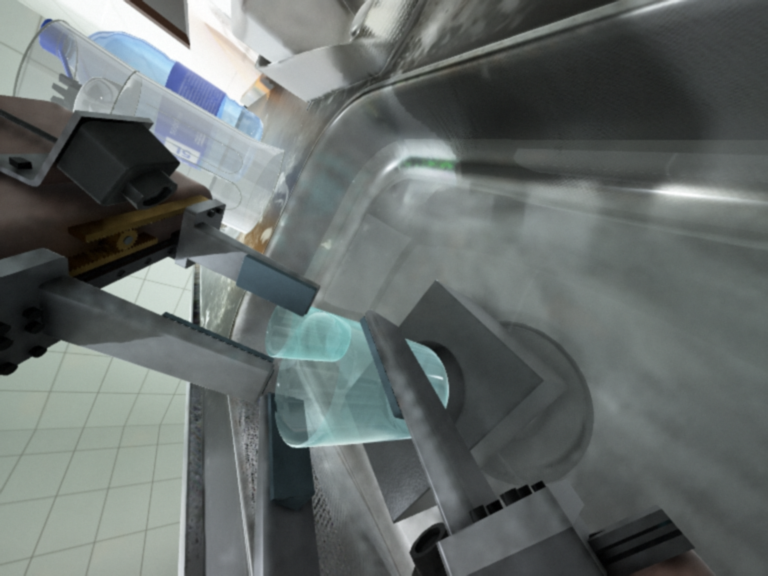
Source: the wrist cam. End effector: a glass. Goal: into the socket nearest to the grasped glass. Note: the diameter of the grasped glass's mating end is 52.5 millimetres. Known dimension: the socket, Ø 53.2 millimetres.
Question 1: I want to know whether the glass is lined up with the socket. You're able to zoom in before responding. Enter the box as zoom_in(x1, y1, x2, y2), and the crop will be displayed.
zoom_in(280, 270, 520, 510)
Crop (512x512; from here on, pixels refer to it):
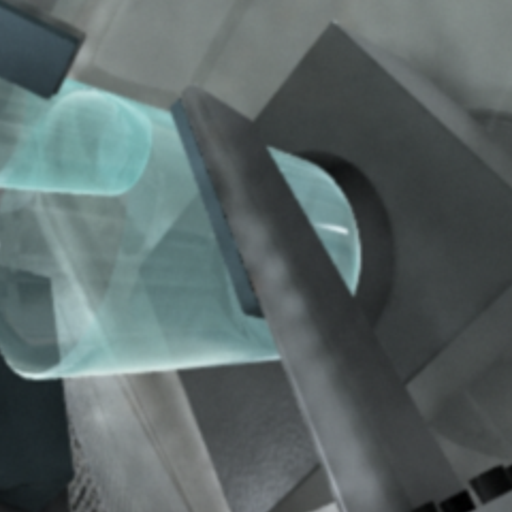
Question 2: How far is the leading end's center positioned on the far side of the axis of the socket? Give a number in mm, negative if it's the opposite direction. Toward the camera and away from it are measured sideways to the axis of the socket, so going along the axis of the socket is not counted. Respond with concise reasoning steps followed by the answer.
Leading end at [286, 252], socket at [306, 247]
Gap along the axis ≈ 3.9 mm
Pushed straight in, it lands at [294, 252]
Its miss has a component of 11.9 px away from the camera
Scale that way ≈ 2.89 px/mm
Offset = 11.9 / 2.89 = 4.1 mm
=> +4.1
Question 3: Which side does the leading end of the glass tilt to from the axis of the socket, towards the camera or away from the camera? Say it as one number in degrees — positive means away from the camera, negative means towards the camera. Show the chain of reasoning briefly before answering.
If it were straight, the glass would be seen about 39° from end-on
It's seen about 41° from end-on
Its tail end leans 41 - 39 = 2° away from the camera, so its leading end points towards the camera
=> -2
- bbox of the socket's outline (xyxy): [236, 150, 394, 357]
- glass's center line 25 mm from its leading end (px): [219, 242]
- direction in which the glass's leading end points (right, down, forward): [0.73, 0.32, 0.61]
